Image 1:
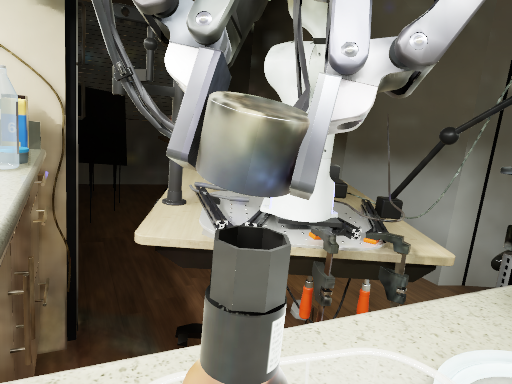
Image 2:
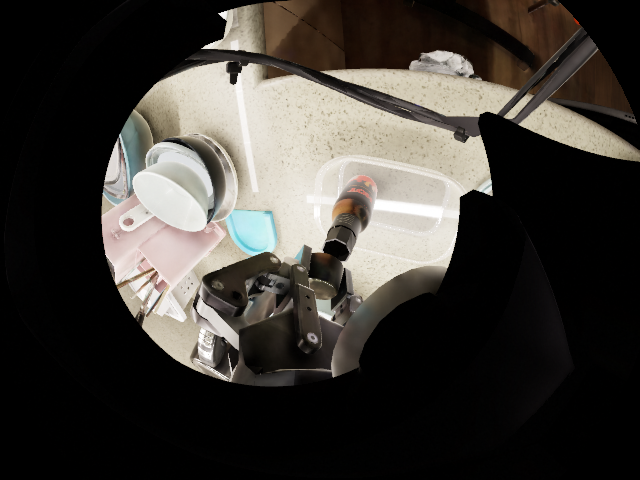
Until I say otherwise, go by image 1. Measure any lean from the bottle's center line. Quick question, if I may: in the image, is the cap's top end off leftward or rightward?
It is off 6.6° rightward.
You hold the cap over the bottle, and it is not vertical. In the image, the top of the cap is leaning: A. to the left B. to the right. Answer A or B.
B
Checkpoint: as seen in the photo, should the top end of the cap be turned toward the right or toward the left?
left
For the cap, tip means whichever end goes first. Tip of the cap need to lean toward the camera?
Yes
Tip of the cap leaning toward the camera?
No
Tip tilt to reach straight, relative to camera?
11.1° toward the camera.
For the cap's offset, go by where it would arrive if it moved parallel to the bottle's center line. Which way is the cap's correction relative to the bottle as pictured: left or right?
Right
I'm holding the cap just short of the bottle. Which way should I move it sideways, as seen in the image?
Right.
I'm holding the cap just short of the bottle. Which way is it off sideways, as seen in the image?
Left.
